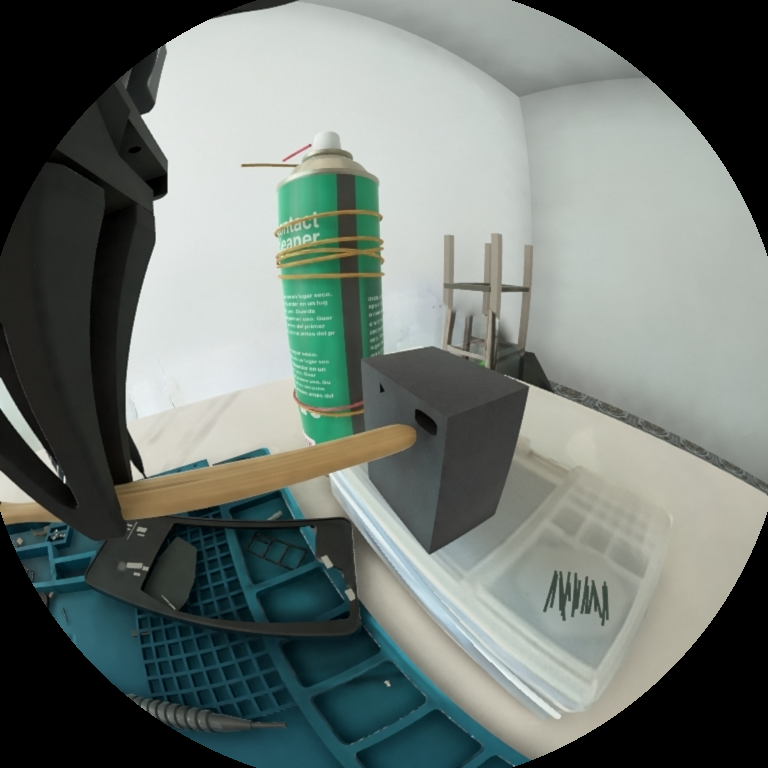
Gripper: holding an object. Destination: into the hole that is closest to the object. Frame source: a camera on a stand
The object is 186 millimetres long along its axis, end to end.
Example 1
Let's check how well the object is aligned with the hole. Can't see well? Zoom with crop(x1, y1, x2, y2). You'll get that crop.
crop(290, 380, 520, 610)
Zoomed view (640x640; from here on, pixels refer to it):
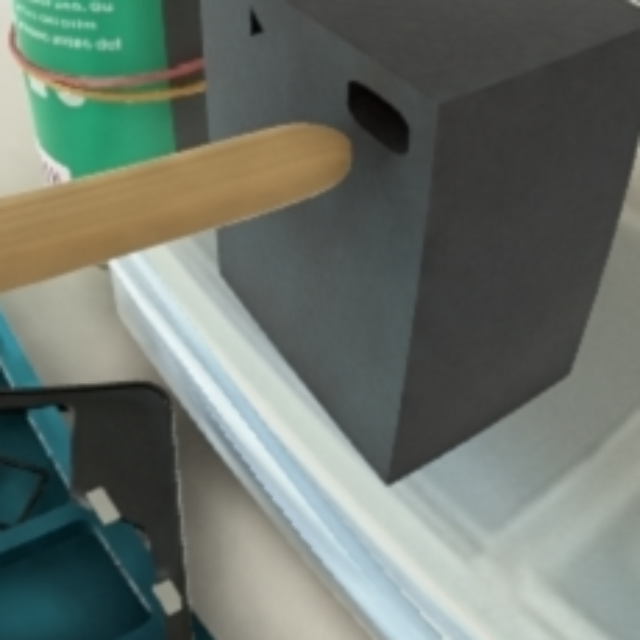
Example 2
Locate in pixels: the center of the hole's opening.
[376, 116]
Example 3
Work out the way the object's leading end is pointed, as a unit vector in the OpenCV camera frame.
[0.89, -0.19, 0.41]
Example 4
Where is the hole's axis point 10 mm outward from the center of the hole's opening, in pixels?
[295, 144]
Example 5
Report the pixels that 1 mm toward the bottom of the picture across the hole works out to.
9.4
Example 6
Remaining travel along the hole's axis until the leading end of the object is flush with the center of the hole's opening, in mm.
3.1 mm
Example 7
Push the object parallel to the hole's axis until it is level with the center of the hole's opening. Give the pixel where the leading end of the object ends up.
[368, 136]
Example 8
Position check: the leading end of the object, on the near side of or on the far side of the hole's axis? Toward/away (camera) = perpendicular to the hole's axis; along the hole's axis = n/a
Far side
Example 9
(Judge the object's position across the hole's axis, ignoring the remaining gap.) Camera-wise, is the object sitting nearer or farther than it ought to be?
farther
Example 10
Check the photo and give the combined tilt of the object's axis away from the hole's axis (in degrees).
2 degrees
